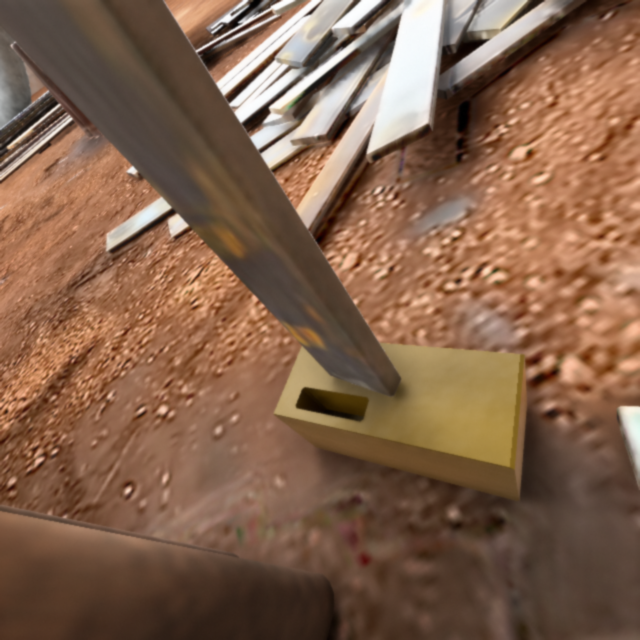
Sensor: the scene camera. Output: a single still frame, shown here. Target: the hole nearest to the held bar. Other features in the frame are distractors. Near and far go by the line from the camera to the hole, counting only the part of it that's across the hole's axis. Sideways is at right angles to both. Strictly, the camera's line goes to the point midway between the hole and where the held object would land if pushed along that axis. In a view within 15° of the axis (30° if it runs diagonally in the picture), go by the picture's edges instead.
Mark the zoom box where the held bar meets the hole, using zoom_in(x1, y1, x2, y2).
zoom_in(50, 70, 440, 460)
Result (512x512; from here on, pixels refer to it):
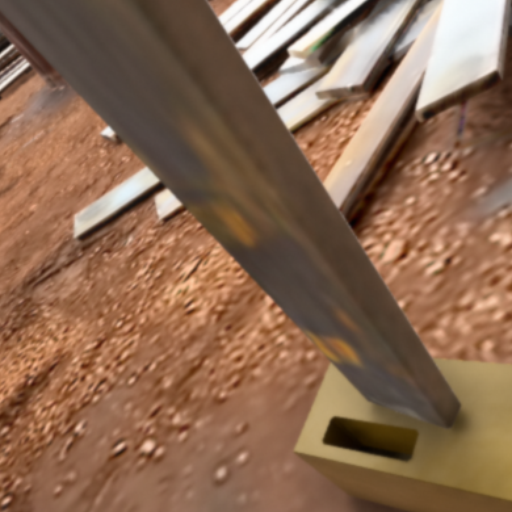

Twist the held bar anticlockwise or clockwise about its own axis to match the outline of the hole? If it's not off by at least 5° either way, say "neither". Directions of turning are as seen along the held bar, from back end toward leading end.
Anticlockwise

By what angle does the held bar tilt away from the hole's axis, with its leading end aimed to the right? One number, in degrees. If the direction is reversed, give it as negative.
1.7

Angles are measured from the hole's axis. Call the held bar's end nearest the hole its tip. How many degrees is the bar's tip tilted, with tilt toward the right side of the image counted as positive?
1.7°

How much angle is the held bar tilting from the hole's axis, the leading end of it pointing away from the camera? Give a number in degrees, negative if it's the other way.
0.9
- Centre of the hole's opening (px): [368, 437]
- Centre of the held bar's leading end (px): [411, 401]
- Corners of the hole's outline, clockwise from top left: [331, 415], [419, 430], [410, 462], [320, 443]
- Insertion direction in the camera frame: [0.41, 0.57, 0.71]
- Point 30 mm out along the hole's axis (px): [297, 363]
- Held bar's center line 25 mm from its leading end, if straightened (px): [363, 334]
